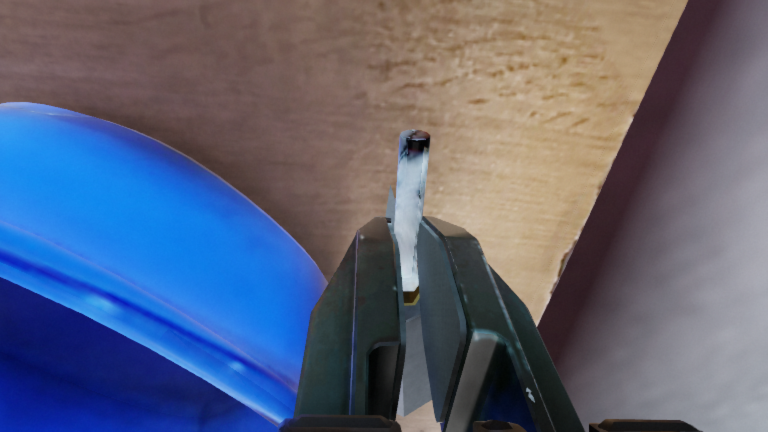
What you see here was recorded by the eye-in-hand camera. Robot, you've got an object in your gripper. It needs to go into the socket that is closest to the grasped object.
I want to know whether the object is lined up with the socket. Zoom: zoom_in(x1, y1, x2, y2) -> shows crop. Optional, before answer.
zoom_in(360, 150, 540, 330)
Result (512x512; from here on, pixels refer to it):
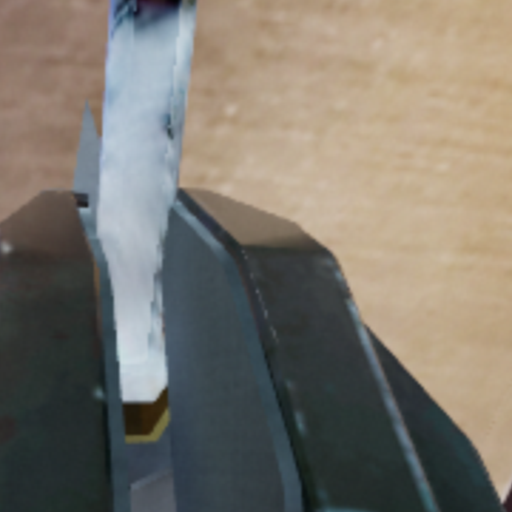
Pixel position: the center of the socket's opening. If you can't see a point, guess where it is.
(108, 391)
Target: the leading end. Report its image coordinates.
(123, 371)
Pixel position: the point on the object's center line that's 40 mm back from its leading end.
(151, 26)
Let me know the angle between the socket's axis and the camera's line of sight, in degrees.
49°
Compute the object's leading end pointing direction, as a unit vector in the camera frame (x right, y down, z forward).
[-0.04, 0.85, 0.53]
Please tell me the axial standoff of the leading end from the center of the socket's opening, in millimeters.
2.4 mm
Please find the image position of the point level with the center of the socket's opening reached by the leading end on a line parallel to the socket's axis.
(123, 388)
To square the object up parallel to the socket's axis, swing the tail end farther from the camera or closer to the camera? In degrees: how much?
Farther, 1°
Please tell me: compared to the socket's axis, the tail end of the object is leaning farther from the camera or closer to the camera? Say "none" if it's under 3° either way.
none
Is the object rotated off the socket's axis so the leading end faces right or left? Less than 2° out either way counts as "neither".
Left
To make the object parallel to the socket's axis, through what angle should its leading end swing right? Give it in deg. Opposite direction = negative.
+5
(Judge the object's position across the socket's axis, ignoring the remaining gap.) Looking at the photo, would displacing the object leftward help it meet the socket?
Yes
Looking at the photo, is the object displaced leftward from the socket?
No
